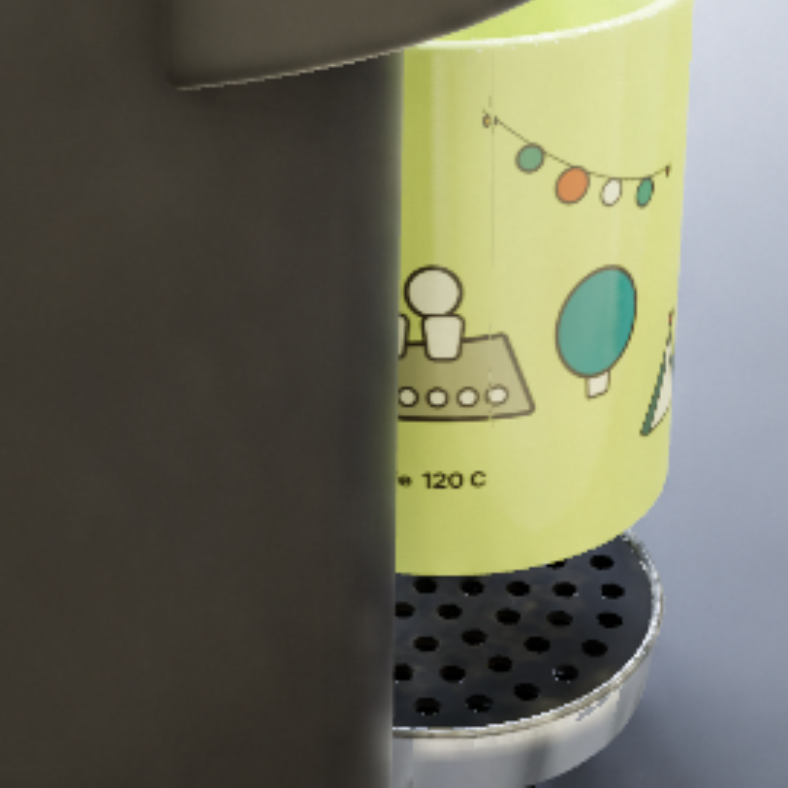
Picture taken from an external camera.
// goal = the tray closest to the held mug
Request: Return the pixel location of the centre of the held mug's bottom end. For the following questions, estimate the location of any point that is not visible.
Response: (443, 462)

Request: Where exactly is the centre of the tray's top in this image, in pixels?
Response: (416, 591)

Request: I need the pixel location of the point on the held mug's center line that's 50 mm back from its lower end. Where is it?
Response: (442, 217)

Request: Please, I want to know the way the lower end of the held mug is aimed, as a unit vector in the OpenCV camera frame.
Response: [0.03, 0.92, 0.40]

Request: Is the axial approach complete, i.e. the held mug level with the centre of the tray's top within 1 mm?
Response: no

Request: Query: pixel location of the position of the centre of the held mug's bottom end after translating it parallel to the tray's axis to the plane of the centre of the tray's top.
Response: (441, 562)

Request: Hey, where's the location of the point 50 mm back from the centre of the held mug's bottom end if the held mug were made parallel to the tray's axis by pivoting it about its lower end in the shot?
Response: (450, 227)

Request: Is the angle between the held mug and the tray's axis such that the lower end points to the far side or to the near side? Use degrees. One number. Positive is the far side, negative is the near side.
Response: -5

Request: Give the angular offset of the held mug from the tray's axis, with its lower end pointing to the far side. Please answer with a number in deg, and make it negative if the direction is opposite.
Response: -5

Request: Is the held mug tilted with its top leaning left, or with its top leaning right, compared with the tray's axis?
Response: left

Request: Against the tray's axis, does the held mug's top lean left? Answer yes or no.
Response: yes

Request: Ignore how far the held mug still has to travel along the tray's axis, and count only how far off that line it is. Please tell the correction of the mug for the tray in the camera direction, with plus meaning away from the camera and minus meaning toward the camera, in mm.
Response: -9.4 mm

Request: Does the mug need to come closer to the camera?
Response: Yes.
